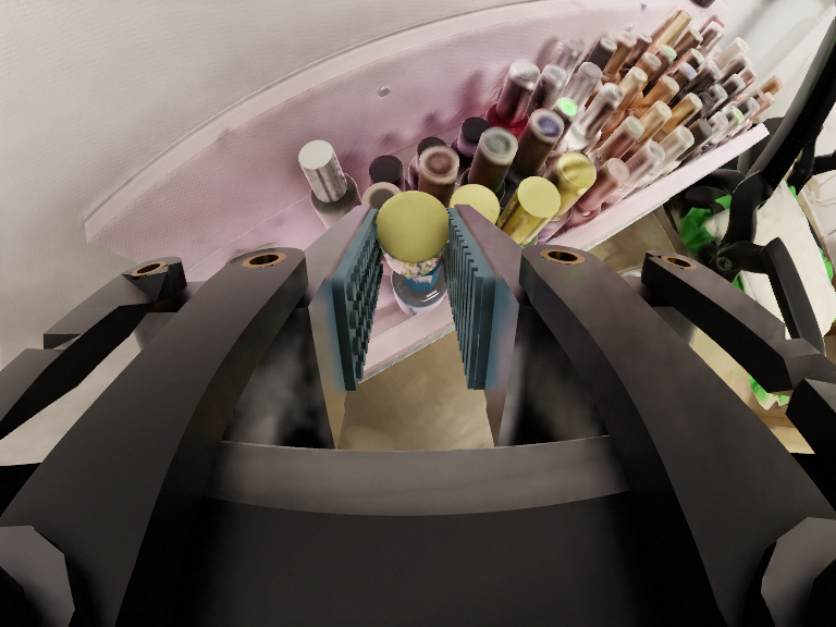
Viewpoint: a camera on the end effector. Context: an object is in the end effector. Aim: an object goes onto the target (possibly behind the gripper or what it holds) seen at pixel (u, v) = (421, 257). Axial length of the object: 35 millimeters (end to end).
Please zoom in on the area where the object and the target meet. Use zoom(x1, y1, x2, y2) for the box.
zoom(320, 180, 460, 320)
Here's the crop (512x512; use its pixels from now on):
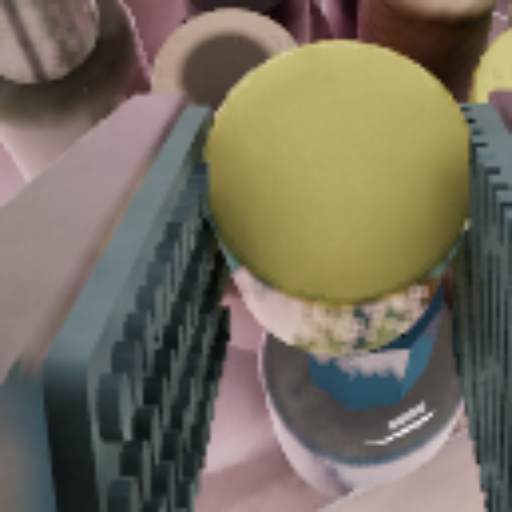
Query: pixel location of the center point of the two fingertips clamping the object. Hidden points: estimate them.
(340, 234)
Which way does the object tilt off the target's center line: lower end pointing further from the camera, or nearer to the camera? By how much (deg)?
further, 7.1 degrees
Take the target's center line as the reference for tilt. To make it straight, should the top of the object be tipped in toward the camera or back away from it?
It should be tipped 7.1 degrees back away from the camera.
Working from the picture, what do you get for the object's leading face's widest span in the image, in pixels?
210 px
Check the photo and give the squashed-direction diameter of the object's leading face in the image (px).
205 px
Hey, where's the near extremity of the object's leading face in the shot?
(333, 356)
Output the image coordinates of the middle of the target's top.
(371, 284)
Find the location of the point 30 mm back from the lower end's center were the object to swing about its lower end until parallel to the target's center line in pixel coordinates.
(336, 137)
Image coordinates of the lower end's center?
(337, 251)
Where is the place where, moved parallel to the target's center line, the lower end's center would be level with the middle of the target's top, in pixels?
(337, 282)
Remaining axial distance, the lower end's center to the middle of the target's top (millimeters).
11 mm
